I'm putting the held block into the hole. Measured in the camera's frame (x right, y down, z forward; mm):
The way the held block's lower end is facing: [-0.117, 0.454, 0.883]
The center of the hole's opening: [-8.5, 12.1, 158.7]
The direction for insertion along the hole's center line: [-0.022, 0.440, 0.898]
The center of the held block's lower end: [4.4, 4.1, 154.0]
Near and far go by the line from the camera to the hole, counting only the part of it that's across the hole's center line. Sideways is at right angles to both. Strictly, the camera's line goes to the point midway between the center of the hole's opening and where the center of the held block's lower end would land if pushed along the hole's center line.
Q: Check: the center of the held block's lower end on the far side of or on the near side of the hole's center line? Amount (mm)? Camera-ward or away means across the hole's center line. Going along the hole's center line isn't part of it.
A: 5.4 mm to the far side

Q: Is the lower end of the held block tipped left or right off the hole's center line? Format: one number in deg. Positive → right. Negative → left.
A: -5.5

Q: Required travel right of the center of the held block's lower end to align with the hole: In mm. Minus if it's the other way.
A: -12.7

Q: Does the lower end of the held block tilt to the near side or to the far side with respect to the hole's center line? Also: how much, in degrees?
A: 1.2° to the near side
